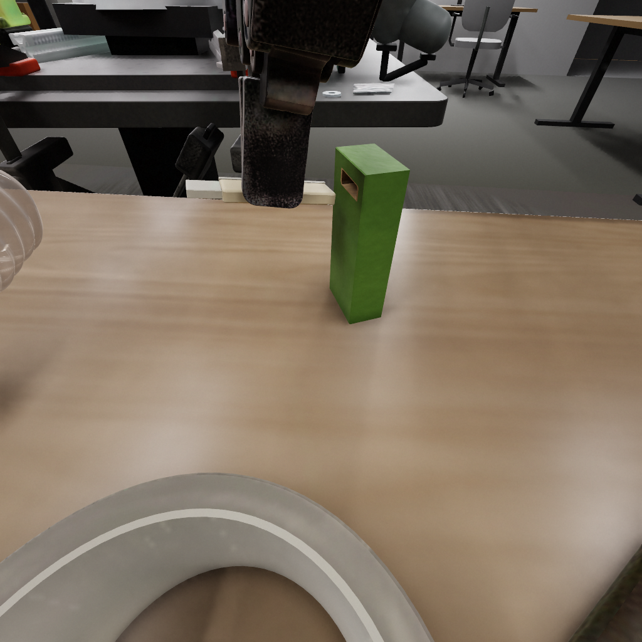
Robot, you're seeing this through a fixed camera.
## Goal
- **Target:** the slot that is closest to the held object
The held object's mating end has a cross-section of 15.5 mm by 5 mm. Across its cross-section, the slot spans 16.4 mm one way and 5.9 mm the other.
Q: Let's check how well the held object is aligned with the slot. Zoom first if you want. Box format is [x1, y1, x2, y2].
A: [200, 80, 410, 290]
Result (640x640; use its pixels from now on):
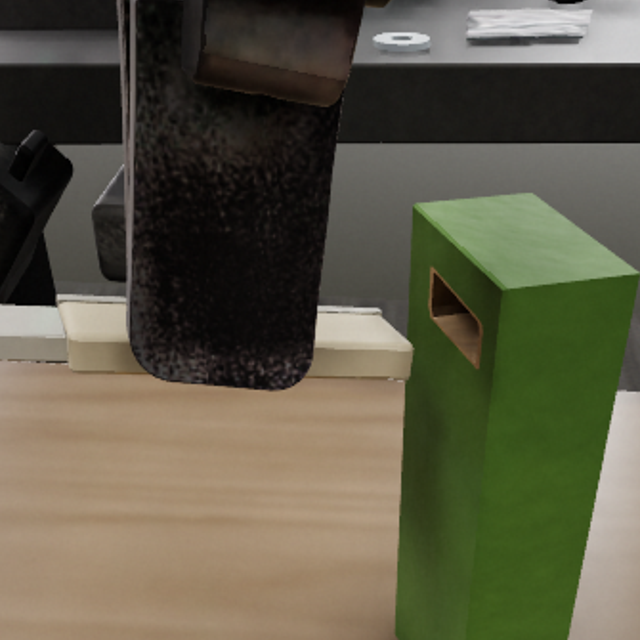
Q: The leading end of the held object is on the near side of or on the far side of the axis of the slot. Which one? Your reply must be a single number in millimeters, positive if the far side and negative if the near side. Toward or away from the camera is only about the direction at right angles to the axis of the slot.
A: 5.5
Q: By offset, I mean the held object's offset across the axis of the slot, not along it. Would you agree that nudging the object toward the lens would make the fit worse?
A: No
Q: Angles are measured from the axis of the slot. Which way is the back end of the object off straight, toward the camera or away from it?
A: Toward the camera, by 3°.
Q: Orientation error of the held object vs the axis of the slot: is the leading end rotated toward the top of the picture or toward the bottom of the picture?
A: down
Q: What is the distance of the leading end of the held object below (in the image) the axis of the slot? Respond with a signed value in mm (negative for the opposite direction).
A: 2.4
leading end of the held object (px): [394, 343]
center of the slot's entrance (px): [454, 316]
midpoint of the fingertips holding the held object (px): [218, 351]
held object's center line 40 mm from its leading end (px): [93, 334]
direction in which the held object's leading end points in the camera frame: [0.94, -0.10, 0.33]
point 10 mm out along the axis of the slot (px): [382, 325]
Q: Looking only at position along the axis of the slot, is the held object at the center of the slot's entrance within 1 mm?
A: no
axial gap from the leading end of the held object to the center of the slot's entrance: 6.8 mm
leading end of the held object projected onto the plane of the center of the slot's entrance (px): [441, 337]
